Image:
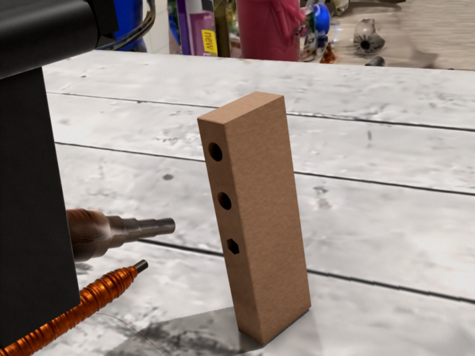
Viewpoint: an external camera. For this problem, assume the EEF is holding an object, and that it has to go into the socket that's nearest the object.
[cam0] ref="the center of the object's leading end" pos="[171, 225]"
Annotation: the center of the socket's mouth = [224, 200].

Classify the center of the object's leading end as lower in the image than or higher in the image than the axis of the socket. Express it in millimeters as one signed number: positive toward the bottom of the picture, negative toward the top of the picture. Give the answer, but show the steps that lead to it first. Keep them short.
Leading end at [171, 225], socket at [224, 200]
Gap along the axis ≈ 26.1 mm
Pushed straight in, it lands at [224, 195]
Its miss has a component of 4.8 px toward the top of the picture
Scale that way ≈ 2.62 px/mm
Offset = 4.8 / 2.62 = 1.8 mm
Answer: -1.8

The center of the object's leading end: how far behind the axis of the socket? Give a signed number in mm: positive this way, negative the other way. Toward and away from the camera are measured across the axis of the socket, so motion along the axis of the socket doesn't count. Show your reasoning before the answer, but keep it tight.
Leading end at [171, 225], socket at [224, 200]
Gap along the axis ≈ 26.1 mm
Pushed straight in, it lands at [224, 195]
Its miss has a component of 2.6 px toward the viewer
Scale that way ≈ 1.45 px/mm
Offset = 2.6 / 1.45 = 1.8 mm
Answer: -1.8

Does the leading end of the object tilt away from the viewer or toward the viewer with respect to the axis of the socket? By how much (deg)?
away, 18°
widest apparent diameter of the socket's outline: 20 px
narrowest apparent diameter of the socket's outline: 11 px
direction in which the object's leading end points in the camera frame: [0.65, -0.02, 0.76]
